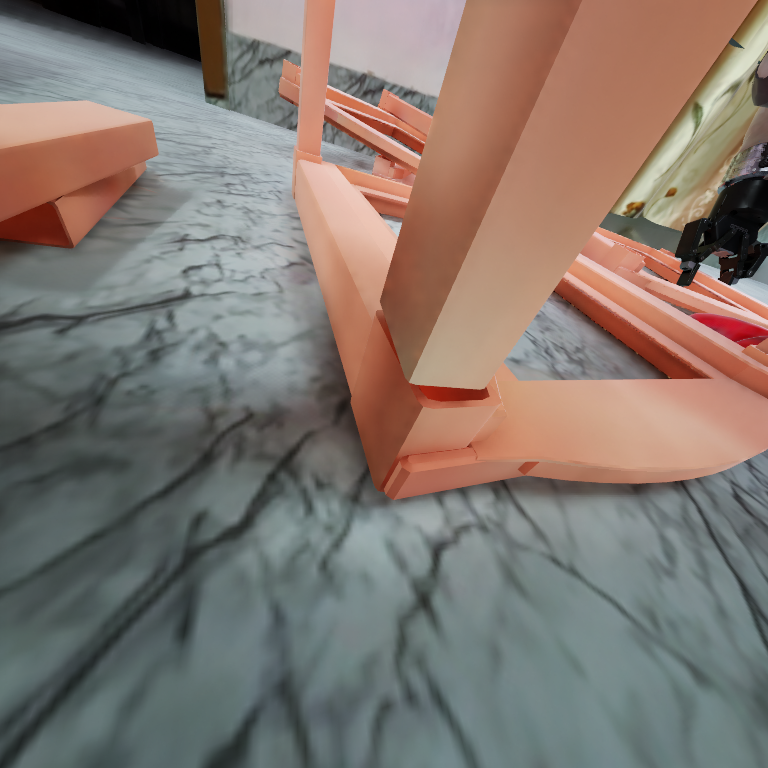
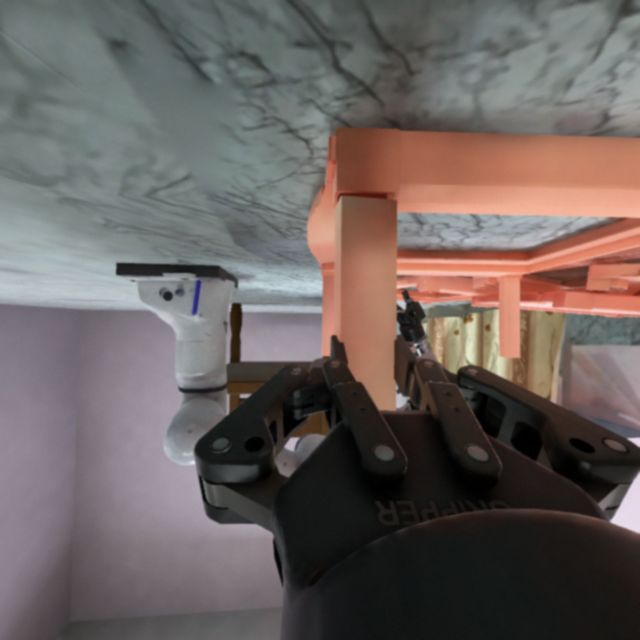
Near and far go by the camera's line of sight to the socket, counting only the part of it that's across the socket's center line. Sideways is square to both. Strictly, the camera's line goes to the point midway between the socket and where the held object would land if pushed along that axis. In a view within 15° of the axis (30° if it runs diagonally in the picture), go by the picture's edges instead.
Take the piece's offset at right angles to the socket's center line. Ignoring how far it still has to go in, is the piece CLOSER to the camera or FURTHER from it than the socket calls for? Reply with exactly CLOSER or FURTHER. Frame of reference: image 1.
CLOSER
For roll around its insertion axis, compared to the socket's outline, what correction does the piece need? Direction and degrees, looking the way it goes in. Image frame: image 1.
Counterclockwise 7°
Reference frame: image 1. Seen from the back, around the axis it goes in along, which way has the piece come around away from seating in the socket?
Clockwise
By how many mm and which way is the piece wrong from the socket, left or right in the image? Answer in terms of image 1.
3.1 mm left
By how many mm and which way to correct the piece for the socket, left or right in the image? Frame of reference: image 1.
3.1 mm right
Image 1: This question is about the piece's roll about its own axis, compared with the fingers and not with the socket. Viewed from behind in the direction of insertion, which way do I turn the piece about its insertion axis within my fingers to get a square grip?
Anticlockwise
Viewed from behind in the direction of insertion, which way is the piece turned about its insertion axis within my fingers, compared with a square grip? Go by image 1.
Clockwise
